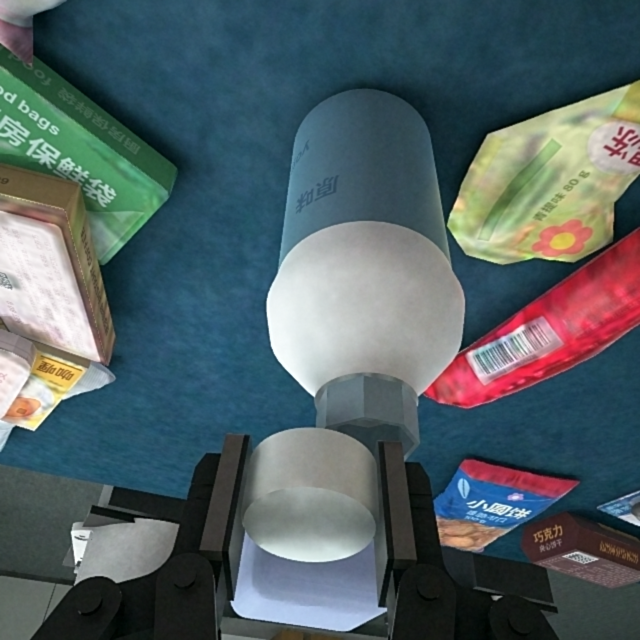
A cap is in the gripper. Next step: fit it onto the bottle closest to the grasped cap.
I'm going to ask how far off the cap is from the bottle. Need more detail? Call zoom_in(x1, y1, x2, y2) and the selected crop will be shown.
zoom_in(100, 250, 490, 640)
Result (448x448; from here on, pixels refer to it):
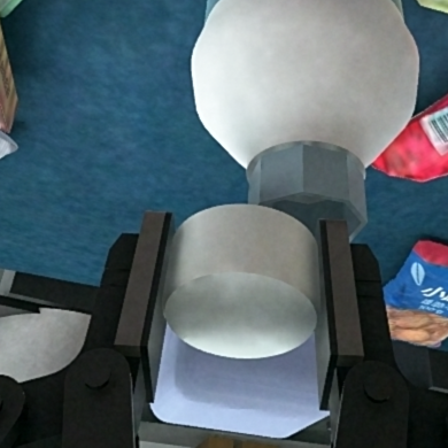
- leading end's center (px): (244, 253)
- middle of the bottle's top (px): (306, 223)
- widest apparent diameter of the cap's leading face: 147 px
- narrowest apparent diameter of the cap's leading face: 91 px
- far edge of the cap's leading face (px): (246, 296)
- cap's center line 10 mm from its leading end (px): (242, 288)
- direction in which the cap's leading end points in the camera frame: [0.05, -0.61, 0.79]
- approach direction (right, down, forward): [0.04, -0.75, 0.66]
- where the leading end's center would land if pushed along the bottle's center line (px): (246, 220)
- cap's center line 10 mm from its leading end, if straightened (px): (242, 292)

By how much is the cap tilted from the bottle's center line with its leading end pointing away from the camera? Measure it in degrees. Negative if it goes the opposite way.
+11

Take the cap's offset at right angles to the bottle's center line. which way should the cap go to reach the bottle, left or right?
right

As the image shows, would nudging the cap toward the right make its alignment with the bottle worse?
No

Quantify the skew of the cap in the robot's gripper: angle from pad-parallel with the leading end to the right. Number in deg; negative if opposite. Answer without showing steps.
+1

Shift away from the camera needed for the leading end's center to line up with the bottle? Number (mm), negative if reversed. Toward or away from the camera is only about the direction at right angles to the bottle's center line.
+0.9
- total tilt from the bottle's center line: 11 degrees
